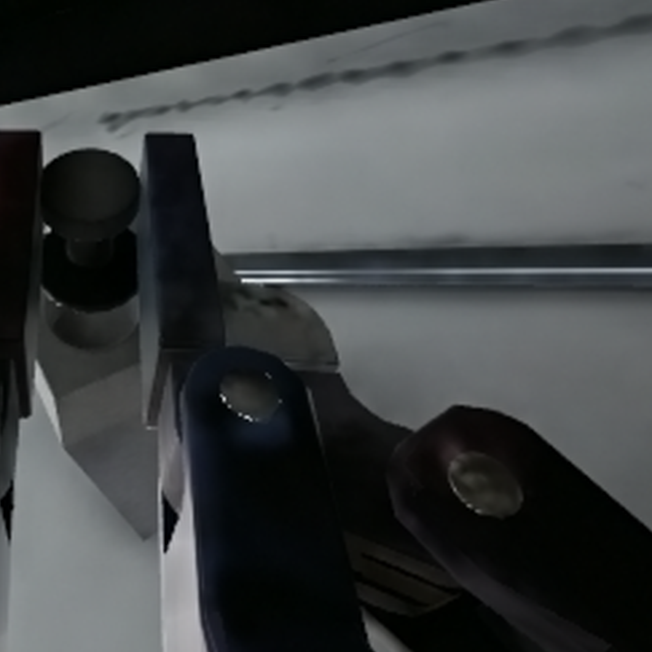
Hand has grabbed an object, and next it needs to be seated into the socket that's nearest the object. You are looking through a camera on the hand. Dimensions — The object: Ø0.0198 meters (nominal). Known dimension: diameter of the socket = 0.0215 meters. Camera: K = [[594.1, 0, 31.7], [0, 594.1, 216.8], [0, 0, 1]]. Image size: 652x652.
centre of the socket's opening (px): [91, 307]
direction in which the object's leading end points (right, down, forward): [0.09, 0.66, 0.74]
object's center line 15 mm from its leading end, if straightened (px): [87, 212]
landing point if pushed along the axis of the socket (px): [95, 348]

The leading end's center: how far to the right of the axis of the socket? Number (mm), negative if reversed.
0

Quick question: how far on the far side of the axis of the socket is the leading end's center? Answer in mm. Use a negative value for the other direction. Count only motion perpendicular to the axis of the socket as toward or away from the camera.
-10

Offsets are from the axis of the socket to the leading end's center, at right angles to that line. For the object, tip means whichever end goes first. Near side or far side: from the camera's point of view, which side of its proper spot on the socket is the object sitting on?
Near side
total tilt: 1 degree
